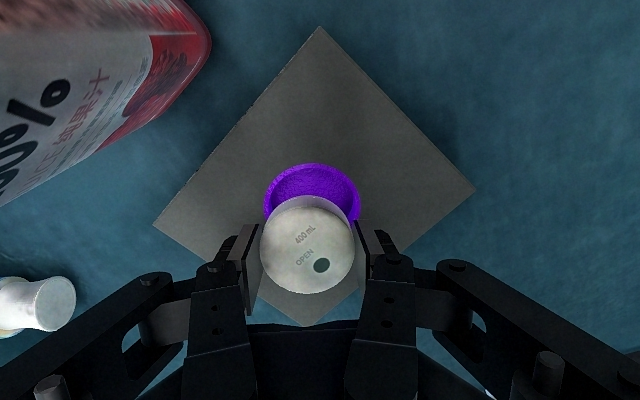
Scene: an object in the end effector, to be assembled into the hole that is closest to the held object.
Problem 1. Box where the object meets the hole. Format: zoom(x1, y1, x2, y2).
zoom(210, 130, 400, 320)
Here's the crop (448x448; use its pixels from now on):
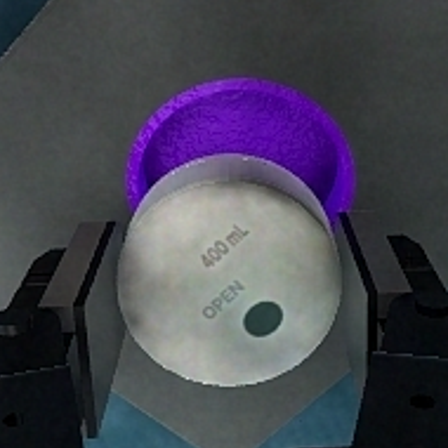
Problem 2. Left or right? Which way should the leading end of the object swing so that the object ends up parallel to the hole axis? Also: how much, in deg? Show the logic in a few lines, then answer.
Leading end at [230, 251]
10 mm back along its center line: [230, 272]
If it were straight, that would be at [229, 280]
The difference has a component of 0.2 px right
At about 5.38 px/mm, that's 0.2 / 5.38 = 0.0 mm
Its rear end leans asin(0.0 / 10) = 0° that way
Final answer: 0°
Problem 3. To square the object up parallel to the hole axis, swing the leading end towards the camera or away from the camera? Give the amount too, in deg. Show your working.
Leading end at [230, 251]
10 mm back along its center line: [230, 272]
If it were straight, that would be at [229, 280]
The difference has a component of 7.5 px towards the camera
At about 4.53 px/mm, that's 7.5 / 4.53 = 1.7 mm
Its rear end leans asin(1.7 / 10) = 10° that way, so its leading end points away from the camera
Final answer: towards, 10°
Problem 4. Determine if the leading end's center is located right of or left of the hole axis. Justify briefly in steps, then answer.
Leading end at [230, 251], hole at [240, 186]
Gap along the axis ≈ 13.7 mm
Pushed straight in, it lands at [230, 217]
Its miss has a component of 10.2 px left
Scale that way ≈ 4.77 px/mm
Offset = 10.2 / 4.77 = 2.1 mm
Final answer: left
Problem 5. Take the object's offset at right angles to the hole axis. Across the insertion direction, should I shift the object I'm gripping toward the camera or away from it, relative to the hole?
I should shift it toward the camera.
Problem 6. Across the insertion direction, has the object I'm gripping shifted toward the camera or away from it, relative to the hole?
It has shifted away from the camera.
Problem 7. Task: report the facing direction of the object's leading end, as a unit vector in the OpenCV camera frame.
[-0.03, -0.28, 0.96]
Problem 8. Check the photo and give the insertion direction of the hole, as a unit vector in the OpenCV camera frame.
[-0.02, -0.44, 0.90]
